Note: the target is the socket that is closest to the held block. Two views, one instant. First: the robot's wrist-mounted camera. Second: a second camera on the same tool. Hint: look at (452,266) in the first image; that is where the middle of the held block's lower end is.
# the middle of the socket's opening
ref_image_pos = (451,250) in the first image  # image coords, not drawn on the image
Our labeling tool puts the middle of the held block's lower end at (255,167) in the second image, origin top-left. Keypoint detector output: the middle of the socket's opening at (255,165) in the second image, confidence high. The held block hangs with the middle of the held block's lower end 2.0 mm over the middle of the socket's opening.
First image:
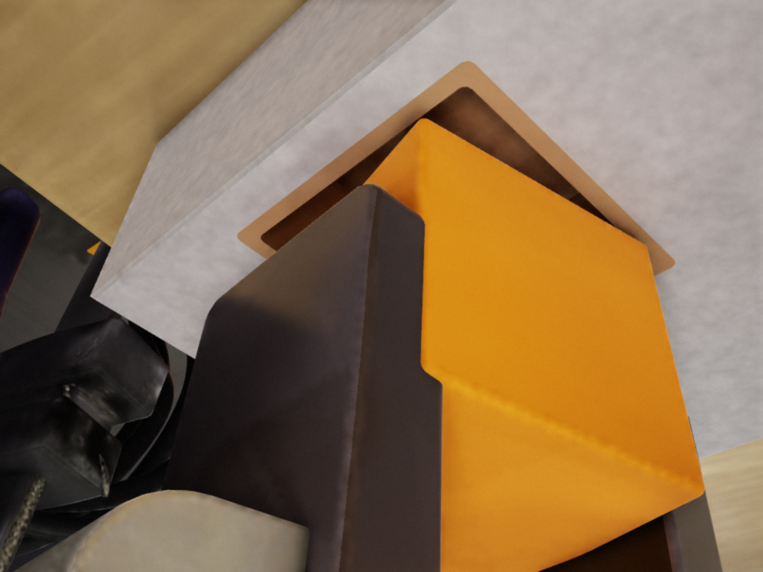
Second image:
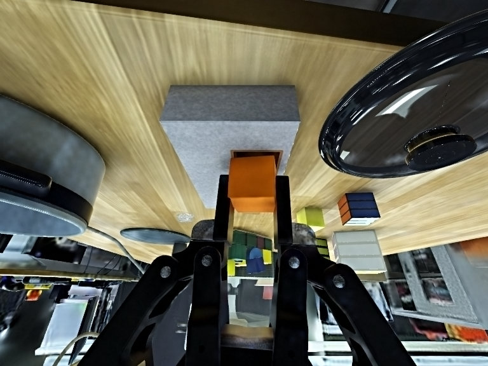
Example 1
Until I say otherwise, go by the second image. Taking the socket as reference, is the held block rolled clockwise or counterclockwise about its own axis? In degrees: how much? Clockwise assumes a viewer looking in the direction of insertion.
counterclockwise, 11 degrees
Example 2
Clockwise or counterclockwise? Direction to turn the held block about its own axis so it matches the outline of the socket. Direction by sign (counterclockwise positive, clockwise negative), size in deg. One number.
-11
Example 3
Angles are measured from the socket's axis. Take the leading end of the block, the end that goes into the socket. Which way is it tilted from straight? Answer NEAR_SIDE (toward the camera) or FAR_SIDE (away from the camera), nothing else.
NEAR_SIDE
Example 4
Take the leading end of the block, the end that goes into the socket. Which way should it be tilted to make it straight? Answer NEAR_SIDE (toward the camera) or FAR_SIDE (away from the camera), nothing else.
FAR_SIDE
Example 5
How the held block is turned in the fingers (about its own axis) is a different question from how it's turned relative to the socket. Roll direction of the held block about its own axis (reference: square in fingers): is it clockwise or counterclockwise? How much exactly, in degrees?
counterclockwise, 9 degrees
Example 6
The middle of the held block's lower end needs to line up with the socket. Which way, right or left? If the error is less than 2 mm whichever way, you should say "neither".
neither
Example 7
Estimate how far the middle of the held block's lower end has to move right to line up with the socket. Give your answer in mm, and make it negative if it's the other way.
0.3
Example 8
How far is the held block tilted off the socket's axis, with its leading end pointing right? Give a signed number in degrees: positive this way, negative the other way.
2
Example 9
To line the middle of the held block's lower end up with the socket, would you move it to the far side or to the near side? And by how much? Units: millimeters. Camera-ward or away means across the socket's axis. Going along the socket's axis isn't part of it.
far side, 0.1 mm
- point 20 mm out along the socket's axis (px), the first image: (440,422)
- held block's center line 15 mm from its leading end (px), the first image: (455,394)
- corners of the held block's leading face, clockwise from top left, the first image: (422,111), (649,243), (474,378), (270,287)
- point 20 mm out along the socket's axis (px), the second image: (255,193)
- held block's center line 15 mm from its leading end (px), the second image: (254,188)
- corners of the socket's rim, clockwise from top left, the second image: (233,151), (280,152), (274,176), (235,175)
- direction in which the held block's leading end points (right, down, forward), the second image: [0.06, -0.90, 0.43]
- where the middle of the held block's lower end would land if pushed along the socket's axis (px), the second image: (255,164)
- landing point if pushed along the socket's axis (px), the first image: (453,251)
